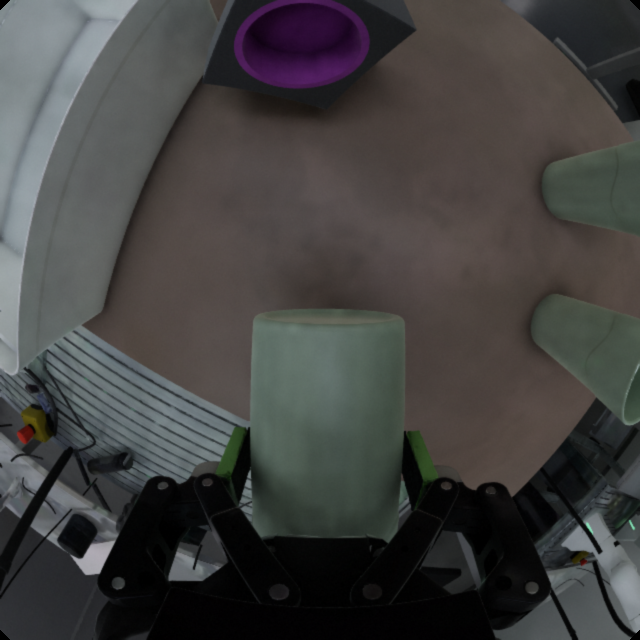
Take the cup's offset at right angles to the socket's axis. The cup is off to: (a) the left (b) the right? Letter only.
b
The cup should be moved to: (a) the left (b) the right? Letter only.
a
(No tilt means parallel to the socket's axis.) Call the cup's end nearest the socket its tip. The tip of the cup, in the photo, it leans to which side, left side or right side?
right
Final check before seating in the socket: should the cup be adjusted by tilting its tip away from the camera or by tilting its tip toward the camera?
It should be adjusted by tilting its tip 7° away from the camera.
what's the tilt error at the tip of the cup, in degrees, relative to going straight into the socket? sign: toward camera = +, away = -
+7°
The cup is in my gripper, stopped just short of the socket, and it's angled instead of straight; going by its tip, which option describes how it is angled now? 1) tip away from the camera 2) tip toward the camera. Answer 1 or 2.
2
